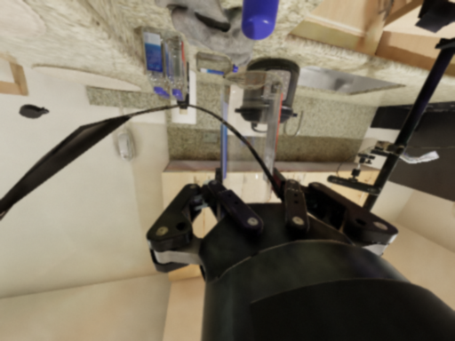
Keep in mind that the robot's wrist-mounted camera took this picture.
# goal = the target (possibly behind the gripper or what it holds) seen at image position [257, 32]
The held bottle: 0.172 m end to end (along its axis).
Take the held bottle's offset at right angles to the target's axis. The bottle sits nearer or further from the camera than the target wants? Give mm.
Further, 4.2 mm.
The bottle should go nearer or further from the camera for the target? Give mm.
Nearer, 4.2 mm.
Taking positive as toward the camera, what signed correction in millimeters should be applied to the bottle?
+4.2 mm
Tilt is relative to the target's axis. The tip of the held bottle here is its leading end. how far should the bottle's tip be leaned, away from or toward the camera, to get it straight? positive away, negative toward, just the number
-3°
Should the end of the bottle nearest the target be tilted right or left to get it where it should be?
right
